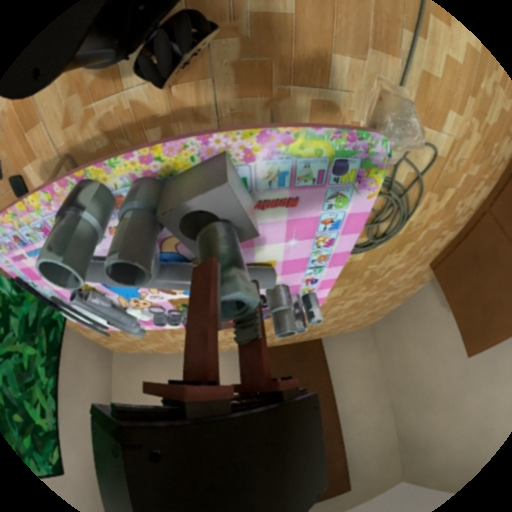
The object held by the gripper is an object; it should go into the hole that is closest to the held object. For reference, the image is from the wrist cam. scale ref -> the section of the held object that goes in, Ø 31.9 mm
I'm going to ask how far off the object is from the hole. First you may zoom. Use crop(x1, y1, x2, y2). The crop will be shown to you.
crop(100, 180, 290, 370)
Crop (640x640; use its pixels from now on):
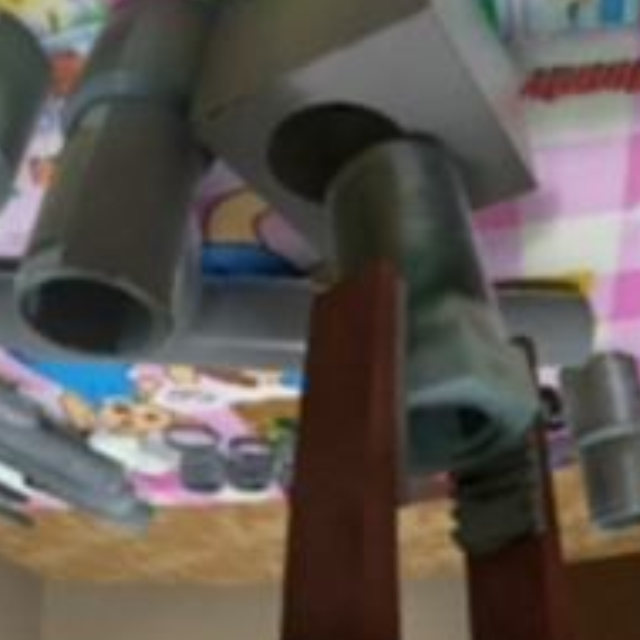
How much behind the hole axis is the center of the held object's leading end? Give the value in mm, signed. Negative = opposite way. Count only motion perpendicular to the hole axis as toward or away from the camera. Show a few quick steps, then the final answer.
Leading end at (393, 194), hole at (339, 157)
Gap along the axis ≈ 7.3 mm
Pushed straight in, it lands at (392, 171)
Its miss has a component of 14.2 px away from the viewer
Scale that way ≈ 2.9 px/mm
Offset = 14.2 / 2.9 = 4.9 mm
Final answer: 4.9
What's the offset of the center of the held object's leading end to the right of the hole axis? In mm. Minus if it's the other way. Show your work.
Leading end at (393, 194), hole at (339, 157)
Gap along the axis ≈ 7.3 mm
Pushed straight in, it lands at (392, 171)
Its miss has a component of 54.1 px to the right
Scale that way ≈ 4.16 px/mm
Offset = 54.1 / 4.16 = 13.0 mm
Final answer: 13.0
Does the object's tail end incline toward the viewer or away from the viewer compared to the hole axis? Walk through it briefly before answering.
Leading end at (393, 194)
50 mm back along its center line: (428, 370)
If it were straight, that would be at (402, 386)
The difference has a component of 12.8 px toward the viewer
At about 2.36 px/mm, that's 12.8 / 2.36 = 5.4 mm
Its tail end leans asin(5.4 / 50) = 6° that way, so its leading end points away from the viewer
Final answer: Toward
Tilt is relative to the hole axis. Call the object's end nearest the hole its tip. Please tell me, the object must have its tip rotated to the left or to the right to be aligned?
To the right.
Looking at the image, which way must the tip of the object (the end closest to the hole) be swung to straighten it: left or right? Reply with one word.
right
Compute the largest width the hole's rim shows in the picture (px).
145
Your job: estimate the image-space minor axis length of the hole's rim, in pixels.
103
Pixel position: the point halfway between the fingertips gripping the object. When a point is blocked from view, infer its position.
(429, 325)
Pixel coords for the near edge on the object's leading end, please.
(395, 140)
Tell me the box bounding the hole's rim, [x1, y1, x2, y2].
[266, 102, 411, 205]
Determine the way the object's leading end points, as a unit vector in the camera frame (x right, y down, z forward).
[-0.25, -0.73, 0.64]
